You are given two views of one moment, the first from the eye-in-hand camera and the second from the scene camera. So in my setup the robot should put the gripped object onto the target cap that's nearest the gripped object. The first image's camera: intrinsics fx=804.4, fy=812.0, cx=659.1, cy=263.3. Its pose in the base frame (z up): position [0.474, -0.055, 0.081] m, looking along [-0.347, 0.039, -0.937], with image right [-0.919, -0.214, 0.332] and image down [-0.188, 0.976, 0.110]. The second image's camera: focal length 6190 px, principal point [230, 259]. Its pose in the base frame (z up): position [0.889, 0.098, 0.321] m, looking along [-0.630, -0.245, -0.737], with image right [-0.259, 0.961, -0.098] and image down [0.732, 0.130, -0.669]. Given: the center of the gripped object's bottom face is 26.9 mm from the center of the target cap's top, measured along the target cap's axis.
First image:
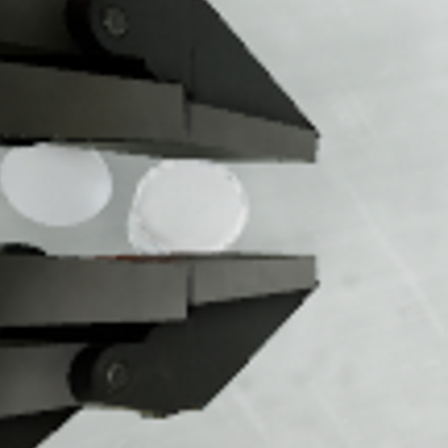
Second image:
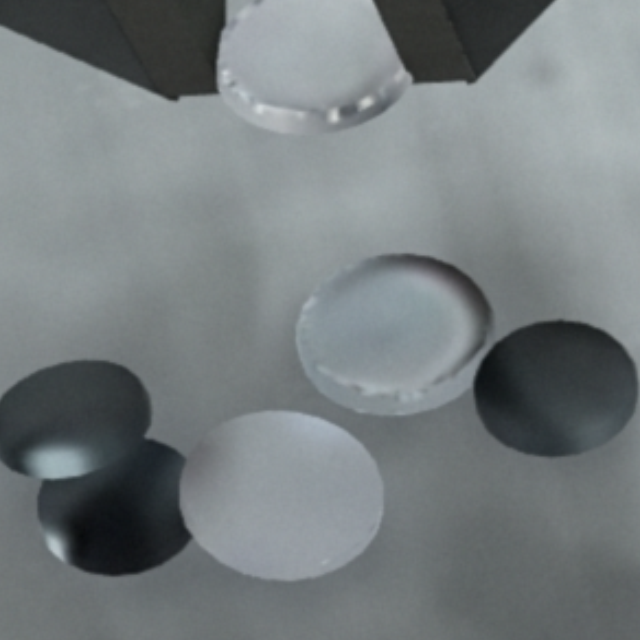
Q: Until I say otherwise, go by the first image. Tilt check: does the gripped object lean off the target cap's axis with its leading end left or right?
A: left
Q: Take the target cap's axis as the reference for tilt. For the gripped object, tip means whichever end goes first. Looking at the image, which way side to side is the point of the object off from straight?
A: Left
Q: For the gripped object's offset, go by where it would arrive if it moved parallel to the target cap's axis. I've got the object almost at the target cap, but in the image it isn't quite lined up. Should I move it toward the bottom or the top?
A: bottom
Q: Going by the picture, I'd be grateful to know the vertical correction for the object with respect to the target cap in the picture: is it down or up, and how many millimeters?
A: Down, 5.5 mm
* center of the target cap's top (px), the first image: [175, 226]
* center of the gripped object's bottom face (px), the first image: [193, 207]
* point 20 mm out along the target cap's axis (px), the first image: [152, 233]
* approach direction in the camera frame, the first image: [-0.33, -0.11, 0.94]
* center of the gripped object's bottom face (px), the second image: [316, 66]
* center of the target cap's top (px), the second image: [394, 322]
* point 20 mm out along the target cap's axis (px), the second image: [378, 182]
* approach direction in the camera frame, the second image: [0.10, 0.67, 0.74]
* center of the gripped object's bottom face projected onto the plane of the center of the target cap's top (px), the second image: [340, 256]
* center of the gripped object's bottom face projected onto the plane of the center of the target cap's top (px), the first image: [218, 201]
